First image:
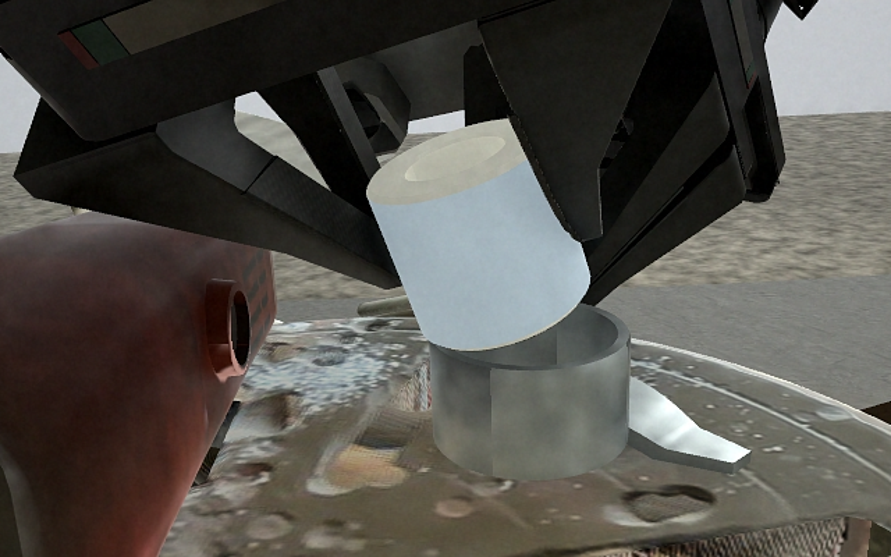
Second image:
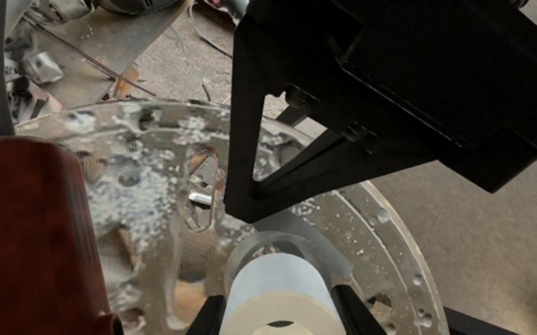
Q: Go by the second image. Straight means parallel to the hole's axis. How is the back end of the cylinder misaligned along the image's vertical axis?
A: Tilted down
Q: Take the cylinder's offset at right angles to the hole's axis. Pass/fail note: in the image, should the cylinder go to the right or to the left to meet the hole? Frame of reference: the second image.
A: To the right
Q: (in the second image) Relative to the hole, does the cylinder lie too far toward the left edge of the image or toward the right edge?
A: It lies too far toward the left edge.
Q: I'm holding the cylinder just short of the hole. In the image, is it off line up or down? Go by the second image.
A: down
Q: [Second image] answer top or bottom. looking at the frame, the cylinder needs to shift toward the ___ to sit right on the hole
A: top
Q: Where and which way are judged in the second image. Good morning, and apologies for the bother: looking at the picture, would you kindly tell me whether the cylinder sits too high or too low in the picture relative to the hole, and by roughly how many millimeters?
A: Too low, by 2 mm
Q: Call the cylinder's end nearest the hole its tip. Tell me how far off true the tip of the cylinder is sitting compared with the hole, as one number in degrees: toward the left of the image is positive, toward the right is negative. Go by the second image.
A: -14.8°
